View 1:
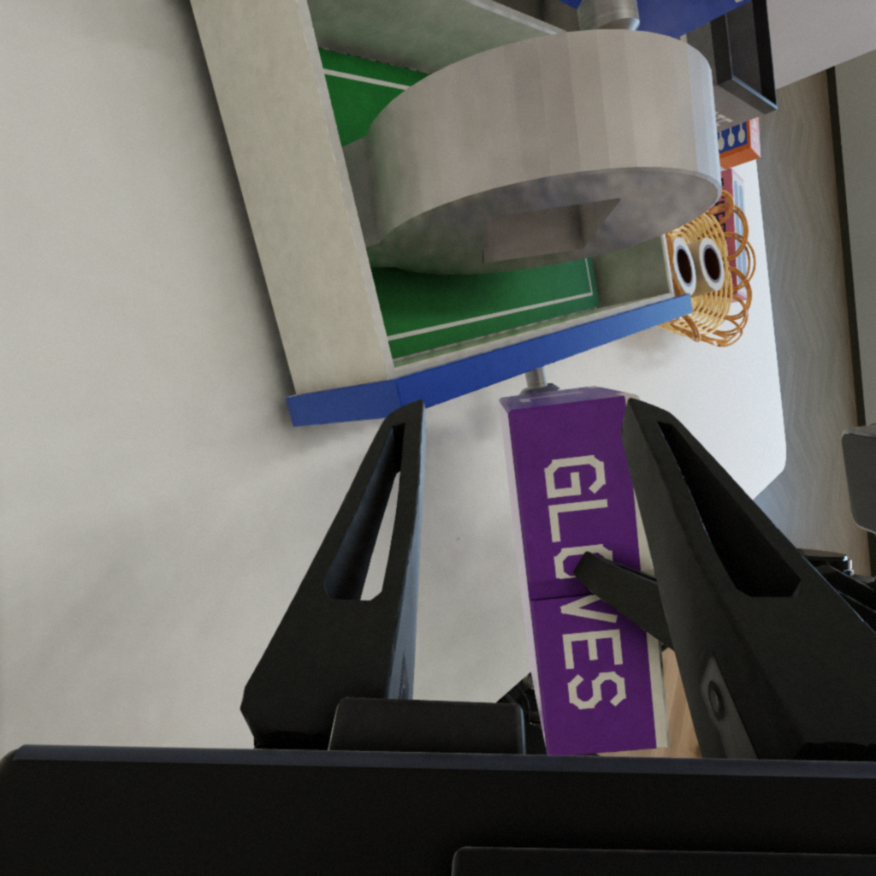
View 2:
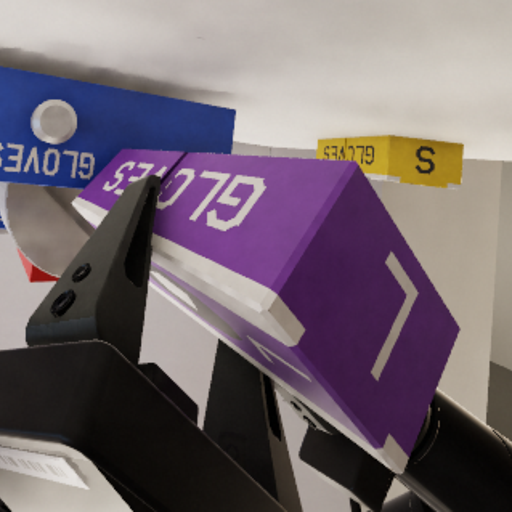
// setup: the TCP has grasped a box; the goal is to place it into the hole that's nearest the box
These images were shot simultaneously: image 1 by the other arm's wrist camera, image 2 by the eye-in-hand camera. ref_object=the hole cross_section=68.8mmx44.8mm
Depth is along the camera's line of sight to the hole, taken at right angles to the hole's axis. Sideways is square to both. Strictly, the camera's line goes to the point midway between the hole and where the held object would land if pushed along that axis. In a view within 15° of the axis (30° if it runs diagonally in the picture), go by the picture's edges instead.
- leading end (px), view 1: (558, 396)
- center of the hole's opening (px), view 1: (540, 235)
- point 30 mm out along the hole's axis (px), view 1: (549, 314)
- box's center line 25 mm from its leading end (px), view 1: (564, 458)
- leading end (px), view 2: (134, 215)
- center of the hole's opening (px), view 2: (91, 194)
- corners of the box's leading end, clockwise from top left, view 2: (123, 147), (189, 225), (144, 281), (70, 202)
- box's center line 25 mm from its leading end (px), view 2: (156, 224)
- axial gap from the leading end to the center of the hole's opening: 62.1 mm
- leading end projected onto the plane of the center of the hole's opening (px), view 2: (92, 195)
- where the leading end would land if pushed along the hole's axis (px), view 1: (540, 235)

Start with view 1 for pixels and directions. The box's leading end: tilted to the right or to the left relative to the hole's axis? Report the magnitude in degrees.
0 degrees

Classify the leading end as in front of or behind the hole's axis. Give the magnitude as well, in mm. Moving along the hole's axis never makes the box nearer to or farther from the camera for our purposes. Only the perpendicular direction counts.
1.1 mm in front

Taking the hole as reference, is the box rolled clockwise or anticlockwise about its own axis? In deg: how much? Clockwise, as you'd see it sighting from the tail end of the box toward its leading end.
0 degrees

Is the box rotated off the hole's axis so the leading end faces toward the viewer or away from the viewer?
toward

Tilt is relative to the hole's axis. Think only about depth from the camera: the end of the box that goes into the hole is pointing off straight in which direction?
Toward the camera
